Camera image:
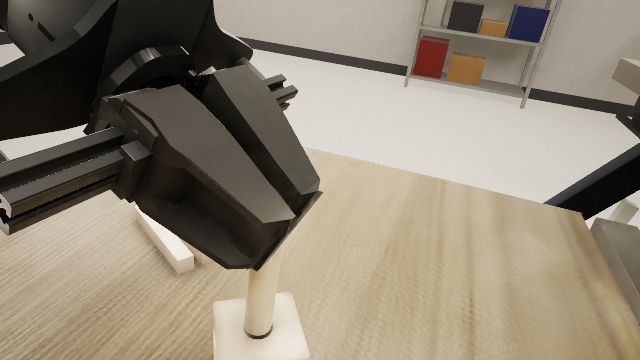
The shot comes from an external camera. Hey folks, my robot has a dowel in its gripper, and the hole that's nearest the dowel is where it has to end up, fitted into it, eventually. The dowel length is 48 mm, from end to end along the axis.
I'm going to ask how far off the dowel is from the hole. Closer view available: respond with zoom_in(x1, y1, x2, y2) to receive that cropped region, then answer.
zoom_in(180, 240, 300, 360)
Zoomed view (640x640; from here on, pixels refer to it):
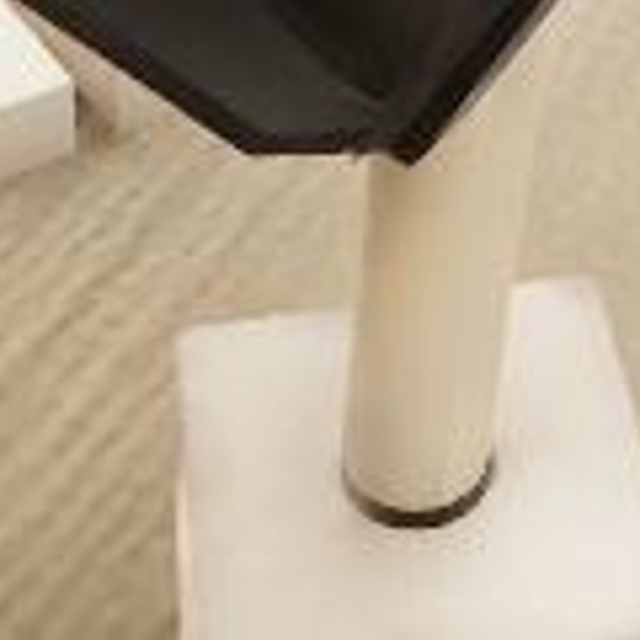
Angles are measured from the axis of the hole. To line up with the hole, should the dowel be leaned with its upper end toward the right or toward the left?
Its upper end should be leaned toward the left.
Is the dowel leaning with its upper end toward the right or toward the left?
Its upper end is leaning toward the right.
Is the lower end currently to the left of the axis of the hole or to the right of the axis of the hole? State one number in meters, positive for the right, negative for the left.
0.000
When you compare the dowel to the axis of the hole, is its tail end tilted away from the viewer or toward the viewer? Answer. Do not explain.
Toward
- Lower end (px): (414, 452)
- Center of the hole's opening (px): (417, 465)
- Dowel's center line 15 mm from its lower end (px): (434, 285)
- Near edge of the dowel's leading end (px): (411, 515)
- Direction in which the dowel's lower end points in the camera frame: [-0.16, 0.85, 0.51]
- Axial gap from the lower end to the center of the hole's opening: 0.002 m
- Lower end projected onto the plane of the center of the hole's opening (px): (413, 470)
